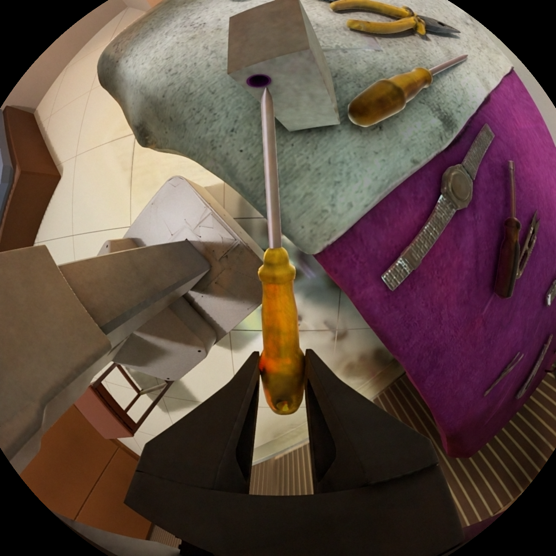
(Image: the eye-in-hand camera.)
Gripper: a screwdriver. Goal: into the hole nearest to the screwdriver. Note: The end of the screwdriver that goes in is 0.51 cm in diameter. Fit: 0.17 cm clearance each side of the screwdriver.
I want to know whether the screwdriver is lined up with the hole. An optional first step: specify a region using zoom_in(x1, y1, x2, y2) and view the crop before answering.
zoom_in(220, 50, 320, 150)
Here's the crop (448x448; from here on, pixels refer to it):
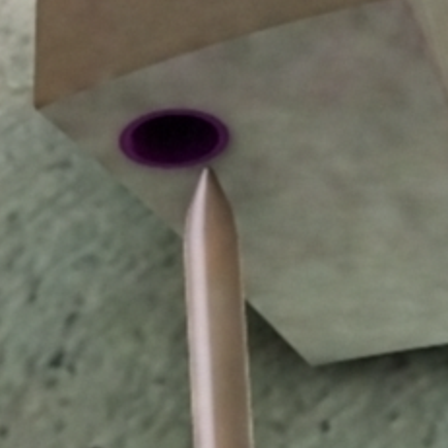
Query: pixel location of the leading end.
(208, 170)
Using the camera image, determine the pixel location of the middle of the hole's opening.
(174, 139)
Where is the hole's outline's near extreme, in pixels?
(171, 114)
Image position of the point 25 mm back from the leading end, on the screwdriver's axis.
(220, 397)
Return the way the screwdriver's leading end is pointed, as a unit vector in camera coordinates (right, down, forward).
[-0.05, -0.96, -0.29]
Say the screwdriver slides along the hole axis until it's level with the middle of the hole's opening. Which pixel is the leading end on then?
(205, 139)
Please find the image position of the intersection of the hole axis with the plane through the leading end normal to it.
(175, 170)
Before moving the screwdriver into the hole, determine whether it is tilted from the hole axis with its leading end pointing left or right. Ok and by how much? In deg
Right, 1°
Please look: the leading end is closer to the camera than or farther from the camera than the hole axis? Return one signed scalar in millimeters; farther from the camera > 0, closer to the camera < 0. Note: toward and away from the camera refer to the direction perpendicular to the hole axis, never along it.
+0.4
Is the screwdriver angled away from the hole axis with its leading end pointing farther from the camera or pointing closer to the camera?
Closer
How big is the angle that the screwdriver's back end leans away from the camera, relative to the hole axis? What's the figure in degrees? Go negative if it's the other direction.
+4
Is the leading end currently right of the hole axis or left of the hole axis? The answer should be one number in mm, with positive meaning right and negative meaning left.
+3.0
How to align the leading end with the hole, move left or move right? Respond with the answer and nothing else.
Left
